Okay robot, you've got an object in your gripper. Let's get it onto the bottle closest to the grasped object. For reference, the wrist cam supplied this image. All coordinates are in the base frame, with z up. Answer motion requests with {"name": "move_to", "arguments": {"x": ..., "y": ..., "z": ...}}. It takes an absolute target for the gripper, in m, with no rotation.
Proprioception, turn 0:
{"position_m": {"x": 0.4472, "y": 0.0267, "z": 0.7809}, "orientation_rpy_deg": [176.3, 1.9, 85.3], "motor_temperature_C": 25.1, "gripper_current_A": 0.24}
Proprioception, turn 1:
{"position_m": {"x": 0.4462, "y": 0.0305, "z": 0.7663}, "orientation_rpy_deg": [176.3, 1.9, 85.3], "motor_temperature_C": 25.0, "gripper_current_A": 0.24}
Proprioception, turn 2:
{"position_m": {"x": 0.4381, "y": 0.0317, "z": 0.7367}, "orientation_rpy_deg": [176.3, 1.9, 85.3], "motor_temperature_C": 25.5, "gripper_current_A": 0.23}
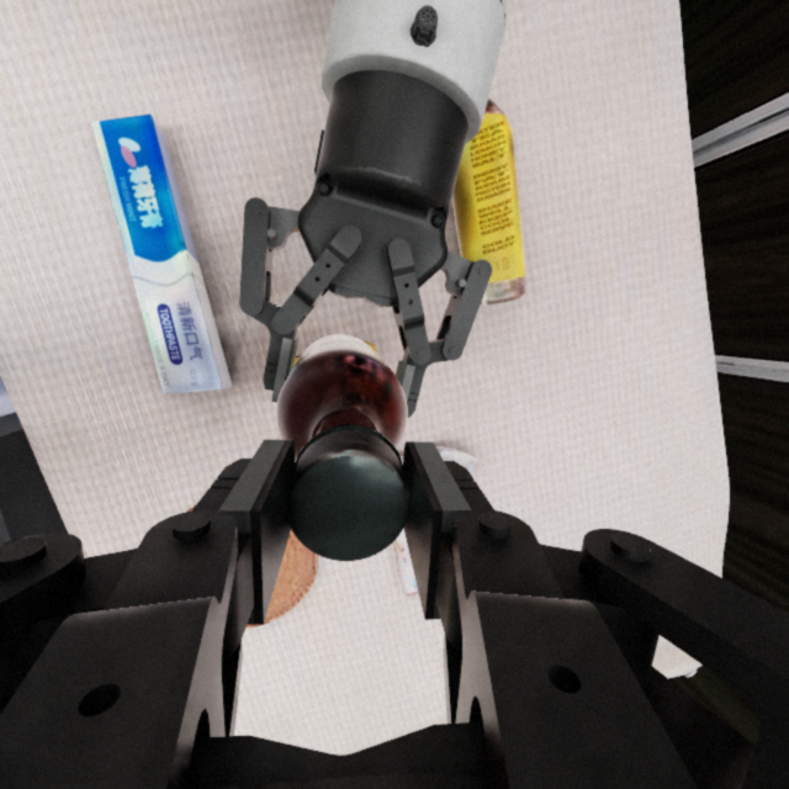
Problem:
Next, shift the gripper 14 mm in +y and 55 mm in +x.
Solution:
{"name": "move_to", "arguments": {"x": 0.4931, "y": 0.0457, "z": 0.7367}}
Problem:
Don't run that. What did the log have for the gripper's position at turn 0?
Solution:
{"x": 0.4472, "y": 0.0267, "z": 0.7809}
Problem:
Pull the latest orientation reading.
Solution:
[176.3, 1.9, 85.3]
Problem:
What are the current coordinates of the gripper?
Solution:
{"x": 0.4381, "y": 0.0317, "z": 0.7367}
